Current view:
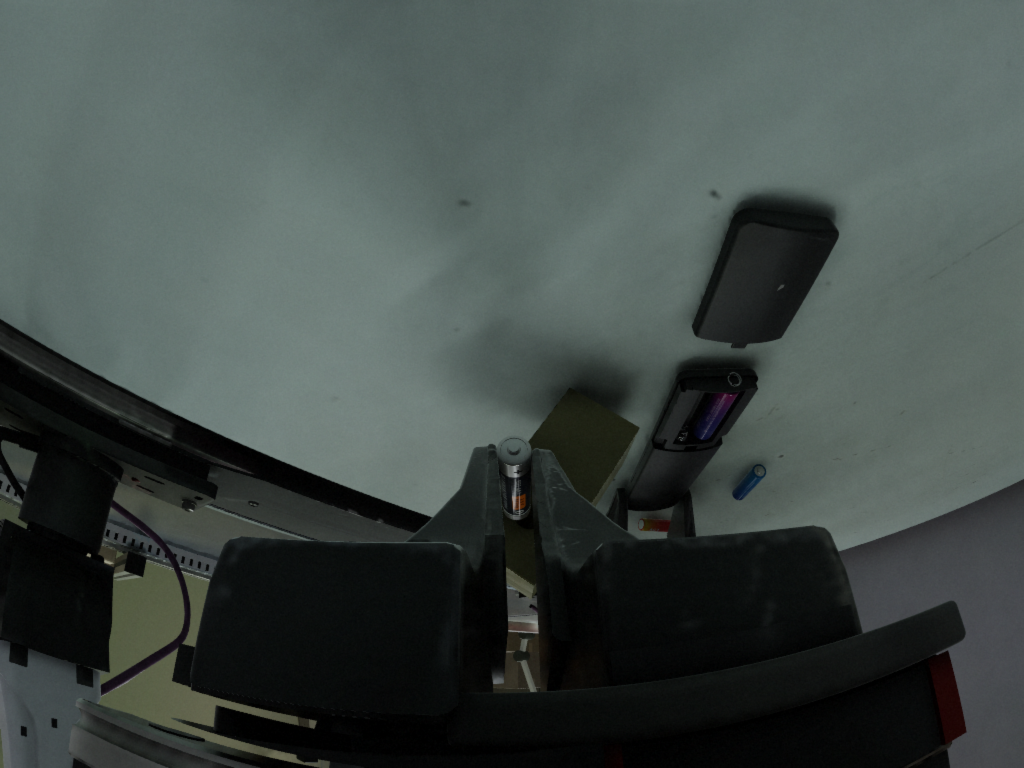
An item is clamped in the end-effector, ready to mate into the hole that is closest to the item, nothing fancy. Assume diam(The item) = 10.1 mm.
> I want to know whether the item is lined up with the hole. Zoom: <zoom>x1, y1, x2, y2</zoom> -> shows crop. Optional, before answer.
<zoom>490, 450, 600, 560</zoom>
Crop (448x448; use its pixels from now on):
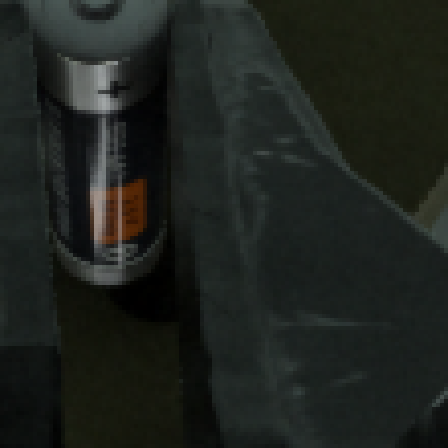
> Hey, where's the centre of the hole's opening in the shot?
(163, 257)
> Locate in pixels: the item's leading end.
(108, 236)
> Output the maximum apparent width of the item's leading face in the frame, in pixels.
114 px
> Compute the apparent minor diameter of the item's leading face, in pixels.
103 px
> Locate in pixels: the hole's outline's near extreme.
(161, 322)
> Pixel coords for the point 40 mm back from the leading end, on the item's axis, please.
(98, 15)
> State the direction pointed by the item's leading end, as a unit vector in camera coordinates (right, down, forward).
[0.03, 0.61, 0.79]
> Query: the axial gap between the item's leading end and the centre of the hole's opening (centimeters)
0.69 cm
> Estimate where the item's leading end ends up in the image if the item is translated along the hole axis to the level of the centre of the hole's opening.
(108, 259)
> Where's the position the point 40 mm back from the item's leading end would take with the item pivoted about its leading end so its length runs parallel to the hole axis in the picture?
(108, 56)
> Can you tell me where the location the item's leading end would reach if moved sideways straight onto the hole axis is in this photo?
(165, 233)
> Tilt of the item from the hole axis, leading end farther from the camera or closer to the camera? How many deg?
closer, 5 degrees
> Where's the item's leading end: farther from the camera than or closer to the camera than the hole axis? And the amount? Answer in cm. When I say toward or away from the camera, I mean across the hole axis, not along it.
closer, 0.04 cm
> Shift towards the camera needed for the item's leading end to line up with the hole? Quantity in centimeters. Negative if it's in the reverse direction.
-0.04
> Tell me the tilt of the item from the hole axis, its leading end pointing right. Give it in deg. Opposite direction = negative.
1
